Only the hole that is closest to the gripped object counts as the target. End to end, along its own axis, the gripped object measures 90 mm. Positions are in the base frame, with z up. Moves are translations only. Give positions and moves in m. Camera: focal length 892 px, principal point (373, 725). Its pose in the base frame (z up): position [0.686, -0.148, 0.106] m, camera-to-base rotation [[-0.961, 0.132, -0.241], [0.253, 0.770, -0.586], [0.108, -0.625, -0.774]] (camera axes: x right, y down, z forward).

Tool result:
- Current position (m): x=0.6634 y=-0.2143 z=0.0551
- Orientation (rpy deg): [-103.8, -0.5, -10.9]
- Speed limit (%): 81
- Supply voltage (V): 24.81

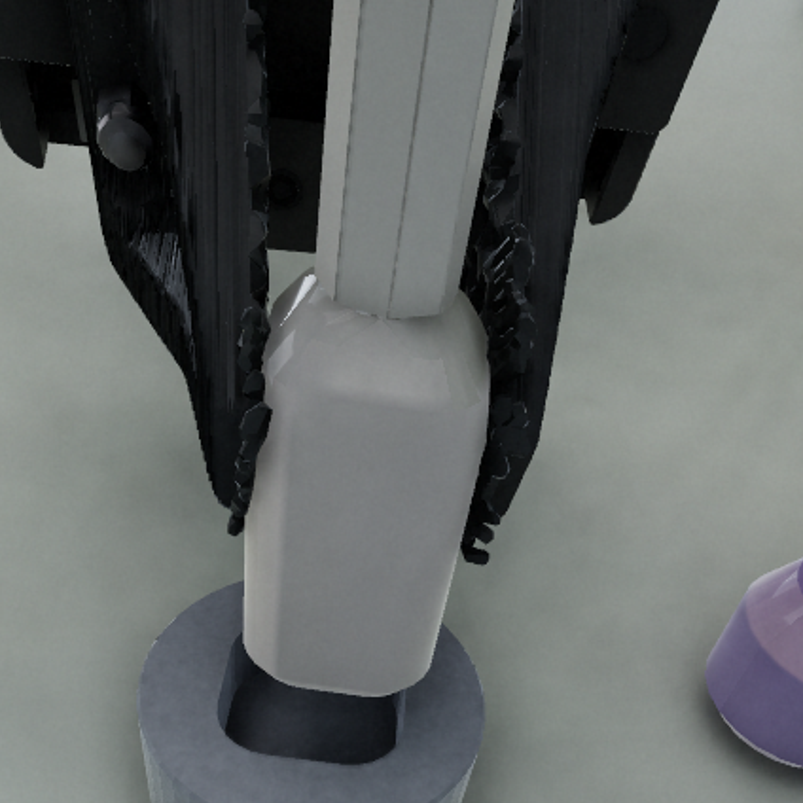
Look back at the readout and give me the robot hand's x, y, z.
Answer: x=0.6634 y=-0.2143 z=0.0551
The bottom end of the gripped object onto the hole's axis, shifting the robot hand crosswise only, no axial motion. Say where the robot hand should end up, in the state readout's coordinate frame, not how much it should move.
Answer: x=0.6662 y=-0.2135 z=0.0551
